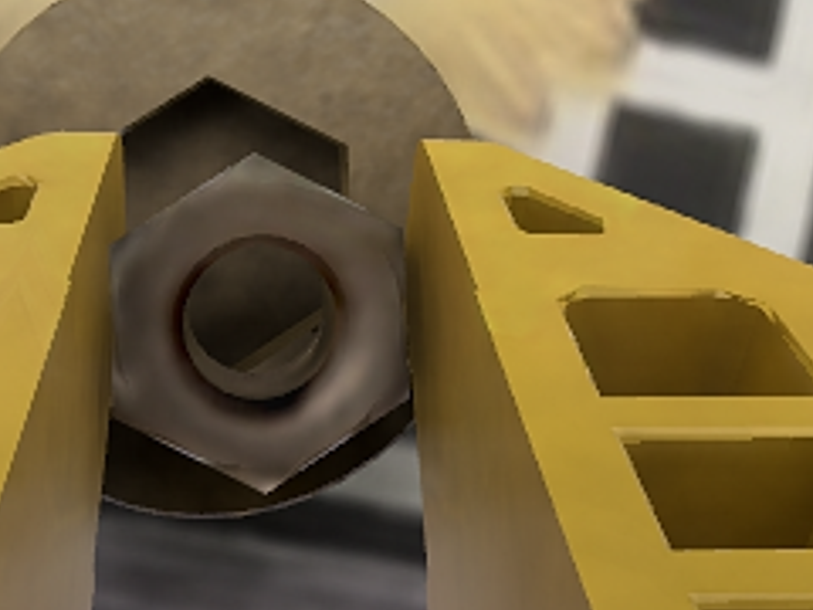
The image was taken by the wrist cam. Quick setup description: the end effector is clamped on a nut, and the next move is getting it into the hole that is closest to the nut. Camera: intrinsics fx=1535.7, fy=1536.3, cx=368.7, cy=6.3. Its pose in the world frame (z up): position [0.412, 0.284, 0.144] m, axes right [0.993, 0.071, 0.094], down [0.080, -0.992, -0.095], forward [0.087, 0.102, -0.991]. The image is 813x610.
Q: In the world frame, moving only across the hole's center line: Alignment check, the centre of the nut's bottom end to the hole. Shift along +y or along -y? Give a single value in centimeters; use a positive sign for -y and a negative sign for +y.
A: -0.5
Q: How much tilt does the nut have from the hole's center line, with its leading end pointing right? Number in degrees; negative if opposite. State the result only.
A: 0
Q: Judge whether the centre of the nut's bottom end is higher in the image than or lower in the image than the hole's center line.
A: lower
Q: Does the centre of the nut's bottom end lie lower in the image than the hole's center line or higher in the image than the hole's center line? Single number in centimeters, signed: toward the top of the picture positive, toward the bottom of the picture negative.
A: -0.5
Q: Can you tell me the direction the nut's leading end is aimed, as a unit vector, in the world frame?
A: [0.00, 0.00, -1.00]
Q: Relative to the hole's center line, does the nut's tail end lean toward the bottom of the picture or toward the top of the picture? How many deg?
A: 0°
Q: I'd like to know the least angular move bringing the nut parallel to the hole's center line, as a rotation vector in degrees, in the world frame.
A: [0, 0, 0]
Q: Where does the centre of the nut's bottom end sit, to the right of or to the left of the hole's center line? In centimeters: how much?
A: right, 0.3 cm
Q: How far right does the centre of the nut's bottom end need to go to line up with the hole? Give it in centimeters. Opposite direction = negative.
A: -0.3
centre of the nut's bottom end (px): (255, 304)
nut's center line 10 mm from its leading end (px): (259, 319)
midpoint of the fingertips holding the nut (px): (261, 191)
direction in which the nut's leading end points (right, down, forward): [-0.10, 0.10, 0.99]
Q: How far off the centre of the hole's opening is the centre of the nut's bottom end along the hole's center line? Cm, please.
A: Hard to tell from nearly end-on: about 0 to 0.9 cm. A side view would settle it.
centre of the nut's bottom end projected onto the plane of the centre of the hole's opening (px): (255, 303)
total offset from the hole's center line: 0.6 cm
